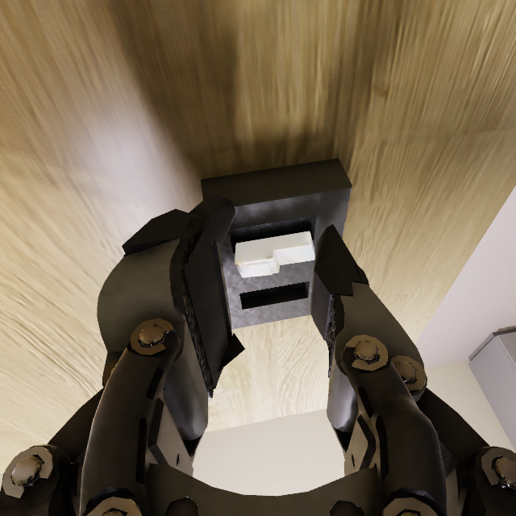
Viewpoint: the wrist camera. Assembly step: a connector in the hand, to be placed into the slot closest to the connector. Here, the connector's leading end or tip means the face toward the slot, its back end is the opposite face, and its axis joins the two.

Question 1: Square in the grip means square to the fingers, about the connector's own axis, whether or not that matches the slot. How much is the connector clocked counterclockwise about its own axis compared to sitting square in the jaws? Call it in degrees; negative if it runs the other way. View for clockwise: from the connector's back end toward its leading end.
+12
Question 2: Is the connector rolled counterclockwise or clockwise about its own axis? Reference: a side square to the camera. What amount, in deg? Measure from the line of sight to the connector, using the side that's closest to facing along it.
13 degrees counterclockwise
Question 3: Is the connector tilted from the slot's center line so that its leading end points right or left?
right
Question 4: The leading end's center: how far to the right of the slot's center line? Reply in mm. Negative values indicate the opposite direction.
-0.4
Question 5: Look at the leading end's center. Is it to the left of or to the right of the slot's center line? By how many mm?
0.4 mm left
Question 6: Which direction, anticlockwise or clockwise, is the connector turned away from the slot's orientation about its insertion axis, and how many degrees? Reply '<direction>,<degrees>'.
anticlockwise,13
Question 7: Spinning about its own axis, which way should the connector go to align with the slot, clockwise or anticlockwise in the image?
It should go clockwise.
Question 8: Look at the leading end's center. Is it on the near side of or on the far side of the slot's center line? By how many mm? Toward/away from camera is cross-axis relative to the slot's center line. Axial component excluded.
0.6 mm to the far side
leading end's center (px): [275, 244]
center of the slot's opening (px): [273, 235]
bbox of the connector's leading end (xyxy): [235, 230, 314, 257]
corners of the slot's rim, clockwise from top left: [229, 229], [316, 215], [314, 240], [233, 254]
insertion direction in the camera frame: [-0.18, -0.77, 0.61]
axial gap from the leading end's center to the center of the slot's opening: 3.7 mm
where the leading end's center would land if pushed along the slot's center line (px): [272, 236]
